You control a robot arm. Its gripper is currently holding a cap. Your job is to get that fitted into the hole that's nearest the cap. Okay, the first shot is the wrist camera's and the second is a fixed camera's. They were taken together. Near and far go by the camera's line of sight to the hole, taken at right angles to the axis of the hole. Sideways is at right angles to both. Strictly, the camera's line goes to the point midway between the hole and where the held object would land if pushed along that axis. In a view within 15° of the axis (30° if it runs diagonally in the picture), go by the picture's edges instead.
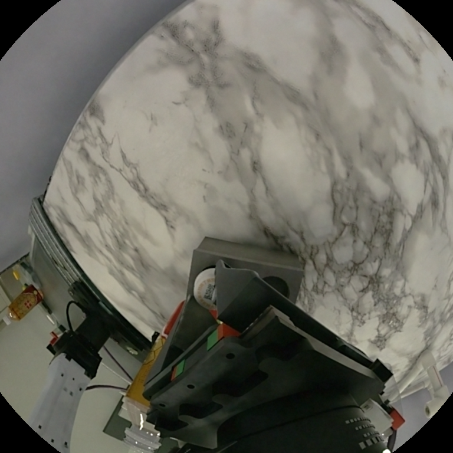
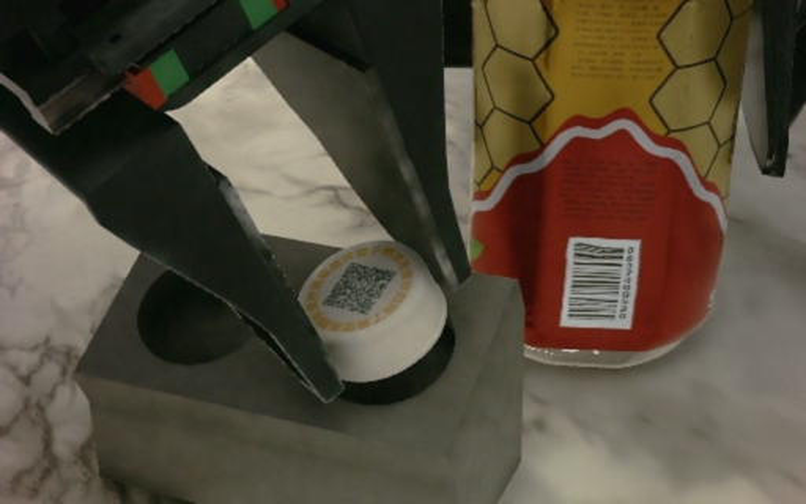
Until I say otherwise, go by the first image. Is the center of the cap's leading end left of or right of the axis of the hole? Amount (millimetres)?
0.0 mm

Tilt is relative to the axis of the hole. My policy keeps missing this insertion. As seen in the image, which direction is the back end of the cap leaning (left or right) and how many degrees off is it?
Right, 11 degrees

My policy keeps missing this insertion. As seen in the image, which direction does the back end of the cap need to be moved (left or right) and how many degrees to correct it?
Left, 11 degrees
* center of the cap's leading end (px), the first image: [214, 286]
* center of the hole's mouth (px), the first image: [215, 283]
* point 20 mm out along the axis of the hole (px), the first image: [210, 291]
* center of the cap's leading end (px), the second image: [379, 326]
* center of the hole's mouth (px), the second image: [384, 344]
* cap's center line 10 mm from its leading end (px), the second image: [363, 296]
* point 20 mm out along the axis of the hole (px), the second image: [364, 290]
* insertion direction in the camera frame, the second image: [0.19, 0.61, 0.77]
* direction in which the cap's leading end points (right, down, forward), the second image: [0.34, 0.68, 0.66]
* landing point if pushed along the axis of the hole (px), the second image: [385, 342]
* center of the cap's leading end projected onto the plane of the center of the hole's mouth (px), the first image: [215, 284]

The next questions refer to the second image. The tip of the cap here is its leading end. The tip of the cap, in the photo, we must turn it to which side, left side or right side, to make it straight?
left

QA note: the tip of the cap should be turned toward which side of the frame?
Left
